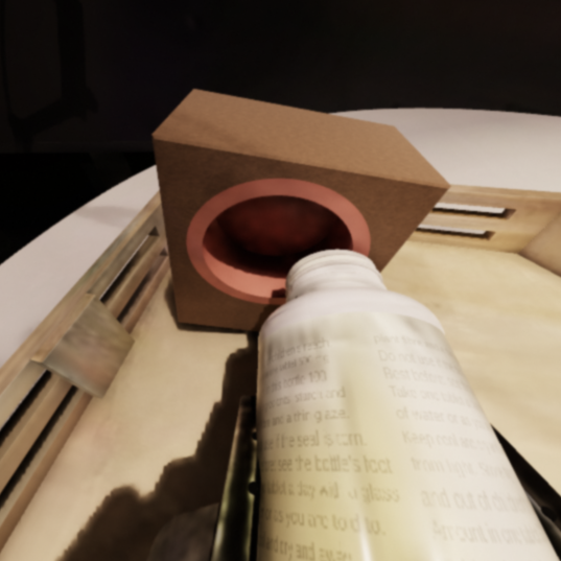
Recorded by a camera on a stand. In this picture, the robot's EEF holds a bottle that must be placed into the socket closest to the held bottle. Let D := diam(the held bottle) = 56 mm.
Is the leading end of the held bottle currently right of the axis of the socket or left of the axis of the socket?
right
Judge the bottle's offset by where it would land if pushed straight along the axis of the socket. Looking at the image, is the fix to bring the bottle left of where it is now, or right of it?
The fix is to bring it left.
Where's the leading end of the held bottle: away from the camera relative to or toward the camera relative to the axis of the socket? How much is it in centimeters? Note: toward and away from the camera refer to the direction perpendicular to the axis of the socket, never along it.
1.39 cm away
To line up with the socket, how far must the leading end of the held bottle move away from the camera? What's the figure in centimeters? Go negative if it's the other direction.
-1.39
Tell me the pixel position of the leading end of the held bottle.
(330, 277)
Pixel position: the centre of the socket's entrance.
(276, 257)
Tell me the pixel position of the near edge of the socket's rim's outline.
(262, 196)
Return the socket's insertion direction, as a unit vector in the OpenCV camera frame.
[0.05, -0.69, 0.72]
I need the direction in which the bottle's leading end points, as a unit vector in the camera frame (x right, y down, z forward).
[0.04, -0.69, 0.72]
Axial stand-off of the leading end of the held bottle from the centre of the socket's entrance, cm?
0.15 cm
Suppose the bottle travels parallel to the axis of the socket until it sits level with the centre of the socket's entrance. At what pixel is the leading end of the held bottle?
(329, 274)
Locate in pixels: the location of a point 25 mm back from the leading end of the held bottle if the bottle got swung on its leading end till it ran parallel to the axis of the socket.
(342, 339)
